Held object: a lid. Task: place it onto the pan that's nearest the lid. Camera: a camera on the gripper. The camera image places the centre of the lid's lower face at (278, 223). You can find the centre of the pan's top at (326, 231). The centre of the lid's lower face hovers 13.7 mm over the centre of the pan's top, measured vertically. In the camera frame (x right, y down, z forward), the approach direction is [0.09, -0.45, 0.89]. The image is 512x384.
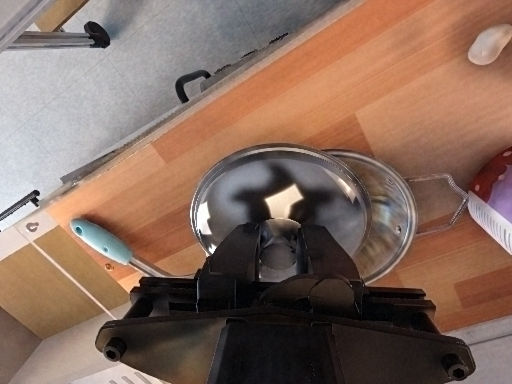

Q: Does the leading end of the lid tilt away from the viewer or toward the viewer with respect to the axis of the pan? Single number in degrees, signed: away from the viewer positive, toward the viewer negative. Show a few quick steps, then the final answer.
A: If it were straight, the lid would be seen about 33° from end-on
It's seen about 40° from end-on
Its back end leans 40 - 33 = 7° away from the viewer, so its leading end points toward the viewer
So: -7
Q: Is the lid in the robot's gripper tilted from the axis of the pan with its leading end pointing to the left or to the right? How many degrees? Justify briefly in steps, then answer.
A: Leading end at (278, 223)
20 mm back along its center line: (278, 252)
If it were straight, that would be at (278, 247)
The difference has a component of 0.3 px to the left
At about 2.2 px/mm, that's 0.3 / 2.2 = 0.1 mm
Its back end leans asin(0.1 / 20) = 0° that way
So: 0°
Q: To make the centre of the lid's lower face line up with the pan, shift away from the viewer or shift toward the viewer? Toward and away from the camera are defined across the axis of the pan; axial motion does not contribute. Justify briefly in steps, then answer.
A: Leading end at (278, 223), pan at (326, 231)
Gap along the axis ≈ 13.7 mm
Pushed straight on, it lands at (279, 209)
Its miss has a component of 25.3 px toward the viewer
Scale that way ≈ 1.52 px/mm
Offset = 25.3 / 1.52 = 16.6 mm
So: Away
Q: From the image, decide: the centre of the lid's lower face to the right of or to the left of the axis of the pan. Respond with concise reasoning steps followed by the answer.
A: Leading end at (278, 223), pan at (326, 231)
Gap along the axis ≈ 13.7 mm
Pushed straight on, it lands at (279, 209)
Its miss has a component of 45.2 px to the left
Scale that way ≈ 1.81 px/mm
Offset = 45.2 / 1.81 = 25.0 mm
So: Left
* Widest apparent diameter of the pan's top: 177 px
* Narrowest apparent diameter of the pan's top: 143 px
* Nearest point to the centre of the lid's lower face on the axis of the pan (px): (330, 246)
